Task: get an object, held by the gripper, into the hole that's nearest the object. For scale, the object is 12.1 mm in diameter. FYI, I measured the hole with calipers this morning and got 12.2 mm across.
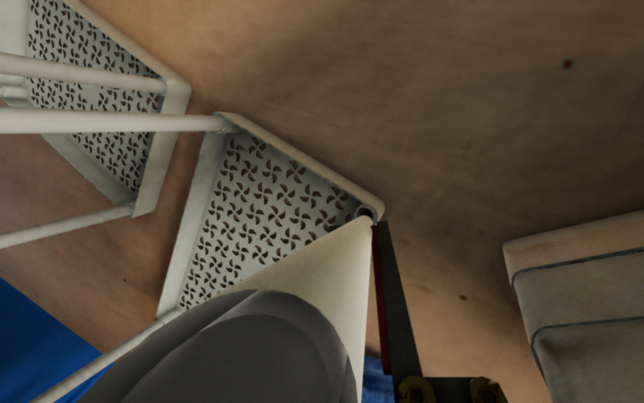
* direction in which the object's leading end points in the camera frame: [0.17, 0.02, 0.98]
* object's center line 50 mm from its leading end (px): [360, 228]
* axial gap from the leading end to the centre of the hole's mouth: 10.4 mm
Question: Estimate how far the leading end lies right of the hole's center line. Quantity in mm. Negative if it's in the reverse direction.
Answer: 2.7
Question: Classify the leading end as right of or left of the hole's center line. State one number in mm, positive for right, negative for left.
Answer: 2.7
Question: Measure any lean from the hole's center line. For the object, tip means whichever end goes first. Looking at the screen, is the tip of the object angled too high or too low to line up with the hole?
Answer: Too low
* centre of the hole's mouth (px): [364, 216]
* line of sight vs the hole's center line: 23 degrees
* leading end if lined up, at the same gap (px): [360, 220]
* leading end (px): [364, 223]
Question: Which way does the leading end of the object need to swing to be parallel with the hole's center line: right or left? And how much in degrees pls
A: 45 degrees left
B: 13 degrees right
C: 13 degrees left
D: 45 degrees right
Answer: B
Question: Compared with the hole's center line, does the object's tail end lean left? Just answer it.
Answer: no
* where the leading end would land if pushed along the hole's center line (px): [368, 219]
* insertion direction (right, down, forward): [0.41, -0.22, 0.88]
